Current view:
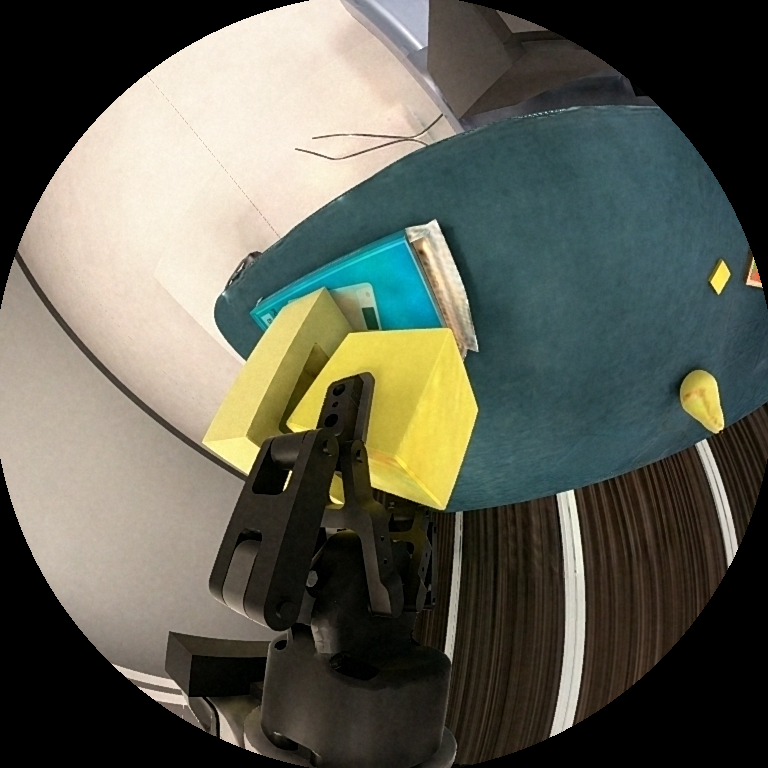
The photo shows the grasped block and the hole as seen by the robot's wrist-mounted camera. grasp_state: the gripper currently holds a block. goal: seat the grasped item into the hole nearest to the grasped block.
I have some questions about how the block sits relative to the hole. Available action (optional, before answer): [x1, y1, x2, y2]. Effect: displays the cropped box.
[190, 260, 510, 580]
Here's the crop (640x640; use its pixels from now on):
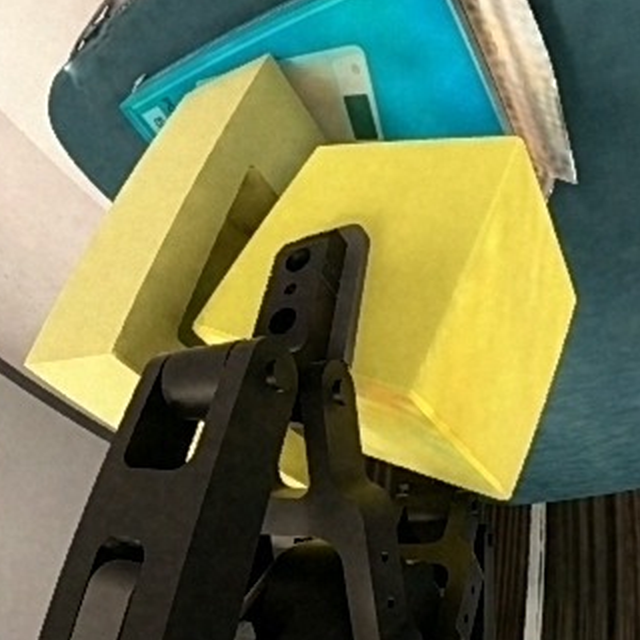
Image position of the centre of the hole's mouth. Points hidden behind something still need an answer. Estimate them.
(282, 307)
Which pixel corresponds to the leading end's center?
(318, 300)
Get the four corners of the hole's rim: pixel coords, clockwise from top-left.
(251, 160), (350, 288), (318, 449), (174, 337)
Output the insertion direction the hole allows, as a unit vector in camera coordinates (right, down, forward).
[-0.90, 0.21, 0.39]
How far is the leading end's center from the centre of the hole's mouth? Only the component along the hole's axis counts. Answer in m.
0.015 m
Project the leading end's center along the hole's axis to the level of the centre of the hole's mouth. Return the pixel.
(282, 307)
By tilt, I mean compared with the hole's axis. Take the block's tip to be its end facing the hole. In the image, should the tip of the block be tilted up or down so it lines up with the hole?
down
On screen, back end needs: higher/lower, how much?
Higher, 15°
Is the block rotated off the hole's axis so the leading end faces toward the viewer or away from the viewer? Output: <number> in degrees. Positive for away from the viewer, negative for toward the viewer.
13
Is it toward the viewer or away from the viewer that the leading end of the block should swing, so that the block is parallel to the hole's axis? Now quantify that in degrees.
13° toward
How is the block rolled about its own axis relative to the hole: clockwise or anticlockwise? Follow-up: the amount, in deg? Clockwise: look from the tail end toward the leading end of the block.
0°
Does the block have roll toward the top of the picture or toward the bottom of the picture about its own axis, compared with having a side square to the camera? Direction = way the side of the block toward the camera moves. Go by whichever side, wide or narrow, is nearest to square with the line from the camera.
up
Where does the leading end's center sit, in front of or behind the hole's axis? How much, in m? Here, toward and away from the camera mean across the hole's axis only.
0.000 m
